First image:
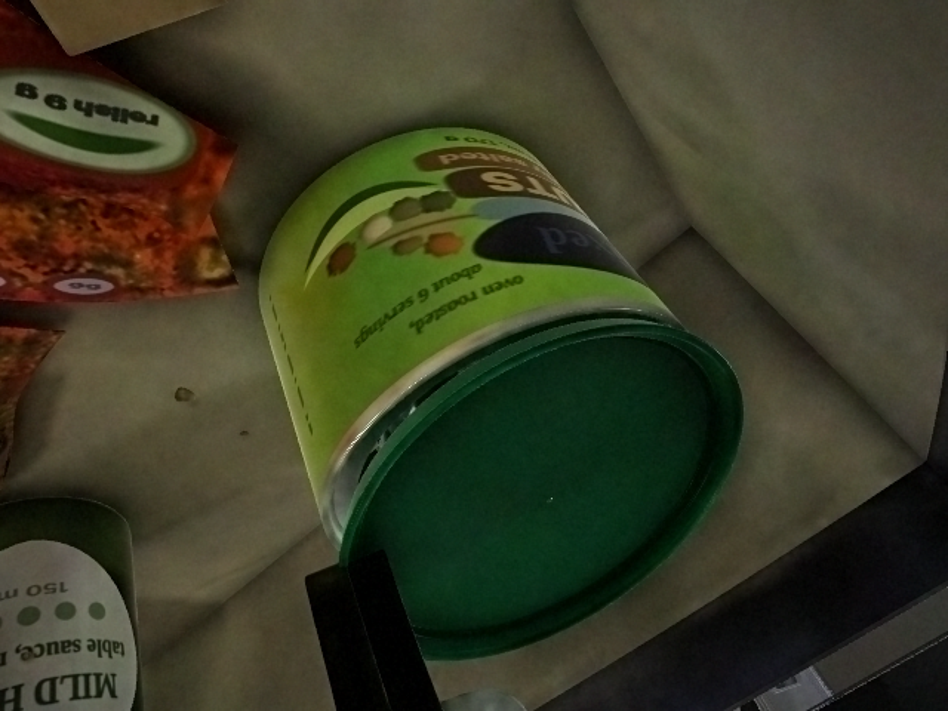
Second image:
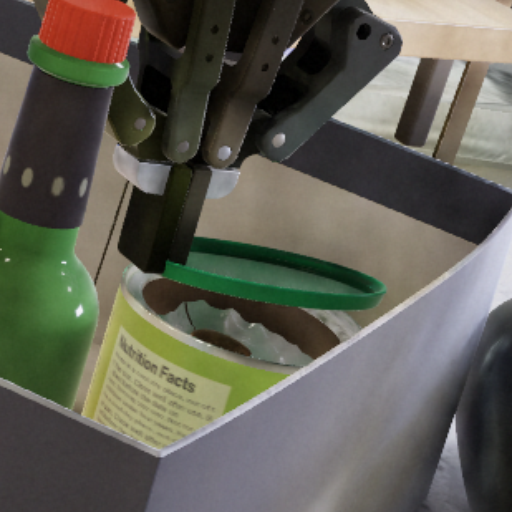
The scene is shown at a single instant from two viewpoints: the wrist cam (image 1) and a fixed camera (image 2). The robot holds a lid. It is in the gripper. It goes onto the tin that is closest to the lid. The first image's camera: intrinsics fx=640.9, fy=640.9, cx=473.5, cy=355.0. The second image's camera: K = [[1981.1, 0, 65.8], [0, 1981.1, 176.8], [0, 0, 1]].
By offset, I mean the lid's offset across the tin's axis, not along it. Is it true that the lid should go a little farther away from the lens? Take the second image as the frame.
No
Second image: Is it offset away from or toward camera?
Away
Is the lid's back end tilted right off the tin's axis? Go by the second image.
No
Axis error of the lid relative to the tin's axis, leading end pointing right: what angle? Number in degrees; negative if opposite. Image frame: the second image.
+7
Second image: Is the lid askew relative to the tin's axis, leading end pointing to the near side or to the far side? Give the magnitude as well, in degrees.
10° to the near side
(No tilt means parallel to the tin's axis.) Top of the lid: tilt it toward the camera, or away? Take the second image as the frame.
Toward
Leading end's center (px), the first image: (546, 496)
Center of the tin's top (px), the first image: (523, 460)
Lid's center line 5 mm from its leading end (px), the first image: (558, 514)
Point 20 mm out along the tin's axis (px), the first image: (568, 542)
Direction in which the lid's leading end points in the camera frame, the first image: [-0.39, -0.54, 0.74]
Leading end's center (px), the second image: (253, 280)
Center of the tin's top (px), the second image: (246, 308)
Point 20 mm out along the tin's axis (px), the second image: (263, 254)
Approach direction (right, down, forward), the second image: [-0.25, 0.92, 0.31]
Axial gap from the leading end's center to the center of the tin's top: 10.0 mm
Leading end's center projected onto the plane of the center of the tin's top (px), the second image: (245, 307)
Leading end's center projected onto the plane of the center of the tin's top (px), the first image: (525, 457)
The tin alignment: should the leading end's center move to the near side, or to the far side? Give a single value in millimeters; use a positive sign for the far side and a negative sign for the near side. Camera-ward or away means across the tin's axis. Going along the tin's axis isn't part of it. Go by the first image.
+1.0
